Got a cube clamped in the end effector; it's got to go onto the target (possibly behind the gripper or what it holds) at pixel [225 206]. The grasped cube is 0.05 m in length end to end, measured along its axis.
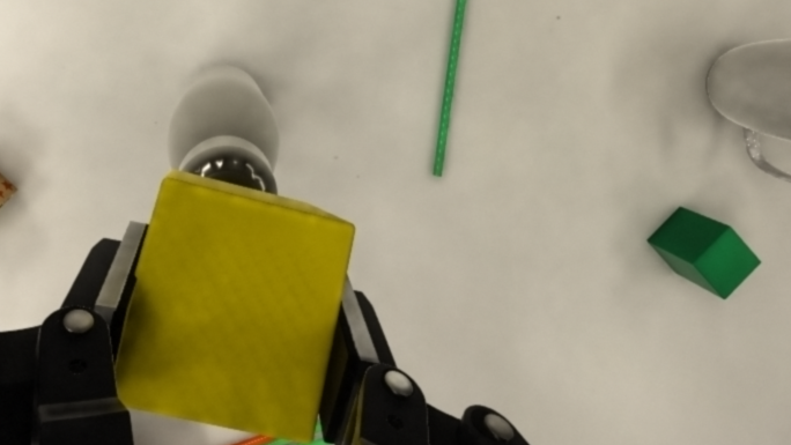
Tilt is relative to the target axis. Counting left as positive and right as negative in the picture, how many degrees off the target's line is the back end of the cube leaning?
-4°

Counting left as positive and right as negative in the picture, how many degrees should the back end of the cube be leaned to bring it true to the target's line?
4°

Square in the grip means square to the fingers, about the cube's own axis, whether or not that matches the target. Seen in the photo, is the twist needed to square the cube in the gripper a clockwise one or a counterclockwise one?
It's a counterclockwise twist.

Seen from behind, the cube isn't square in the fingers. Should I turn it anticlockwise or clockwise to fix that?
anticlockwise

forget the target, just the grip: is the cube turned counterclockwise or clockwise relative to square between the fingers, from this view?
clockwise

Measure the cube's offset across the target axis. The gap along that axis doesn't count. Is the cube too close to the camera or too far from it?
Too far

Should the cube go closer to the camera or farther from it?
Closer

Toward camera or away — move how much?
7 mm toward the camera.

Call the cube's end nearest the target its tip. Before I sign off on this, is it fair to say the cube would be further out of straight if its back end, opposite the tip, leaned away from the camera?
No

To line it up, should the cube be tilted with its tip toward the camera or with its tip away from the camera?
Tilt it 14° with its tip toward the camera.

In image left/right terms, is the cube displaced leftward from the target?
Yes

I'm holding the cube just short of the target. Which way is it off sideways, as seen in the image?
Left.

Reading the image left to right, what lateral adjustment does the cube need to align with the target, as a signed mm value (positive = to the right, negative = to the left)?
+2 mm
